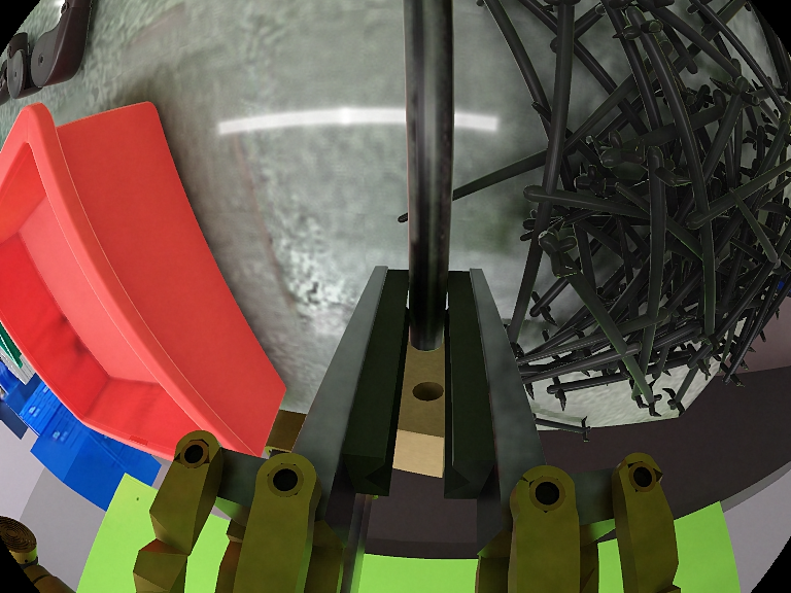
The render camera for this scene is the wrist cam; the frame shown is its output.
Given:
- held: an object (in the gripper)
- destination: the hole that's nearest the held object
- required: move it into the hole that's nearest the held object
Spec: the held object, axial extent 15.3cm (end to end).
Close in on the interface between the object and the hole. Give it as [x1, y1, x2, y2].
[340, 240, 540, 440]
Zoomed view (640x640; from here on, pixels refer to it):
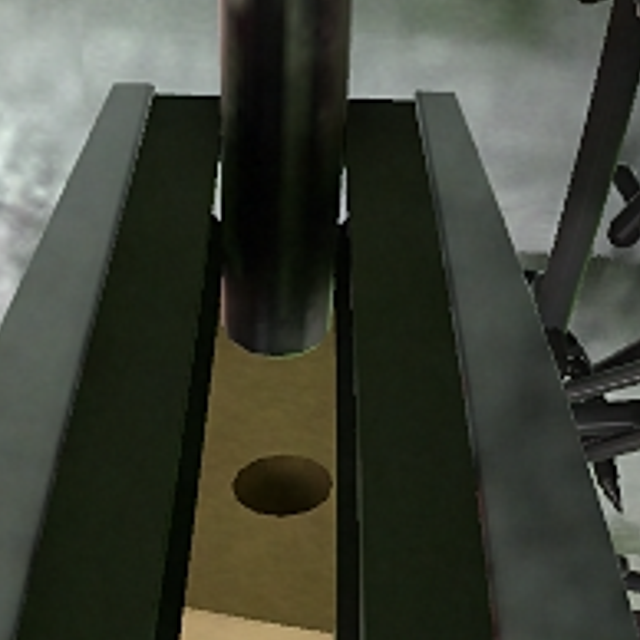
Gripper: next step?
Swing the object's tail end 4 degrees left, pivoting on its leading end. Move the object 3.7 mm away from the camera. Then push it straight in.
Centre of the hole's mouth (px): (282, 484)
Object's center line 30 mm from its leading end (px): (283, 118)
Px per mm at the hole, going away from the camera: 5.4
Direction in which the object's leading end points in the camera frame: [0.03, 0.81, 0.58]
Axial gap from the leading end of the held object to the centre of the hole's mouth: 34.2 mm
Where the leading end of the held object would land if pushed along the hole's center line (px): (283, 505)
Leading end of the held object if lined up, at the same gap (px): (274, 313)
